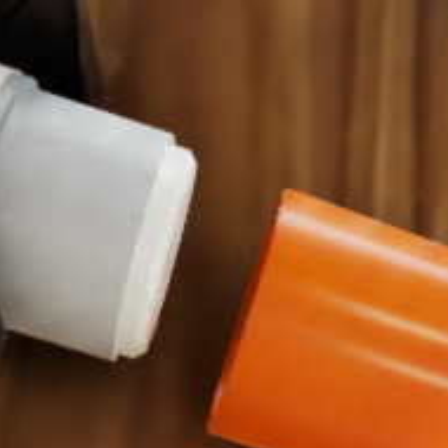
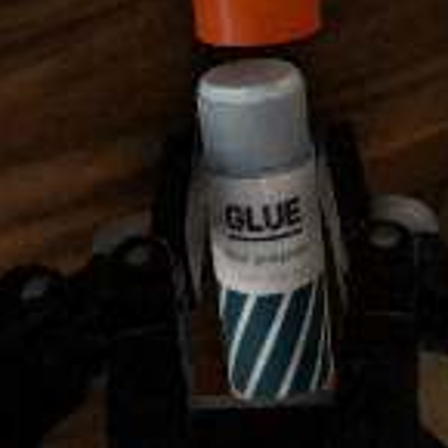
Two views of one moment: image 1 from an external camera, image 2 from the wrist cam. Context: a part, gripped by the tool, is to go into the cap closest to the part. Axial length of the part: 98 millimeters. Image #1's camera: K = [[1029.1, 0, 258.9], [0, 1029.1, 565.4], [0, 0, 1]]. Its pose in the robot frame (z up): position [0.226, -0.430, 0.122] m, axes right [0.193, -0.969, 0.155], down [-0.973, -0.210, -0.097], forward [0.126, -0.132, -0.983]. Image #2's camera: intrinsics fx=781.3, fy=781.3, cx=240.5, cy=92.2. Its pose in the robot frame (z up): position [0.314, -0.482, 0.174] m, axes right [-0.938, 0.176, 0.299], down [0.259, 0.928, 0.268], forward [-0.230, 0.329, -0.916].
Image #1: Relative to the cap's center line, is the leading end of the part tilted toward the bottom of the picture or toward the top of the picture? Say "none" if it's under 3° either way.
none
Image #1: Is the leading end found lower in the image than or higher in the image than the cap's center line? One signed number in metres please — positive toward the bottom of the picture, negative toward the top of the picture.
-0.0028
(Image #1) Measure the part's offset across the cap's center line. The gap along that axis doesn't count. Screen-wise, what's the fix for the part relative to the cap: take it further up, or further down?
Take it further down on the screen.
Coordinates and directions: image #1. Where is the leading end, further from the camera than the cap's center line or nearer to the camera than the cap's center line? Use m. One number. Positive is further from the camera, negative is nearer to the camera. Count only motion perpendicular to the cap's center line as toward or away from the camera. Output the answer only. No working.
+0.0015
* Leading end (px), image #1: [172, 260]
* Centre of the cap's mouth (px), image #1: [244, 313]
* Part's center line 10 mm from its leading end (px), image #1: [82, 232]
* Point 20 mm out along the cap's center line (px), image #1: [66, 252]
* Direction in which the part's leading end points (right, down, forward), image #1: [0.96, 0.27, 0.11]
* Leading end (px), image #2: [248, 72]
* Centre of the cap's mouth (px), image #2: [258, 30]
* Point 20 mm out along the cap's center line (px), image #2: [266, 115]
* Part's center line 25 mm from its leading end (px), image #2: [259, 173]
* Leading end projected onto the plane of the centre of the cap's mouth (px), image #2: [244, 32]
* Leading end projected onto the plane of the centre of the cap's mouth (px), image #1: [252, 288]
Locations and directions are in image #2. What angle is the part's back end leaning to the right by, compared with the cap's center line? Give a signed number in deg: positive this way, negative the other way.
+1
